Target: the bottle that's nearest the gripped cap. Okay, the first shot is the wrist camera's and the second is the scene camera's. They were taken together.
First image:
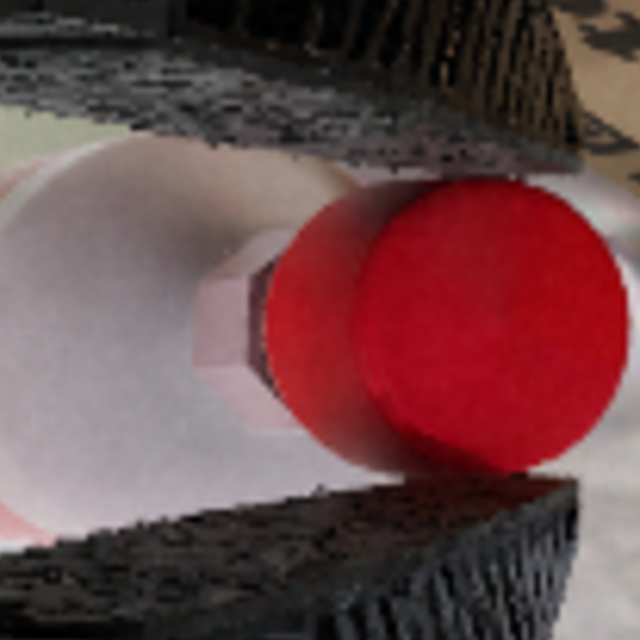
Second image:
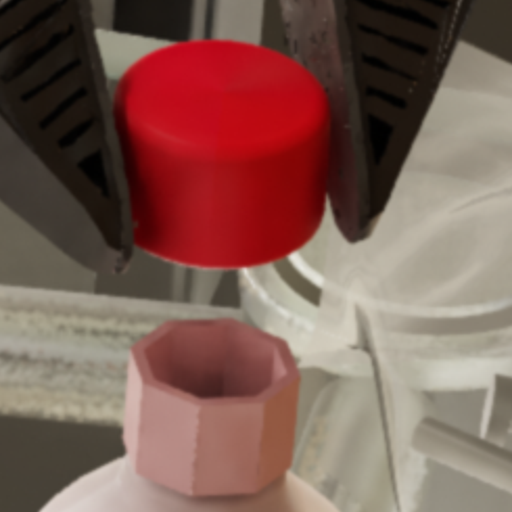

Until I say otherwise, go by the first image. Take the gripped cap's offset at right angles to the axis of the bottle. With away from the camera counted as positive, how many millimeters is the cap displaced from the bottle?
-3.2 mm

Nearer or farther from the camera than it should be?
nearer

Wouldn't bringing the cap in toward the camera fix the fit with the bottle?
No

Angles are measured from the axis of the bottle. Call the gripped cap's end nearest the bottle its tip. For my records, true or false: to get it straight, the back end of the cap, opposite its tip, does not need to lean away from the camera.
True

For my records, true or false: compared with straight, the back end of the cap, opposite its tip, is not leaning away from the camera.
False
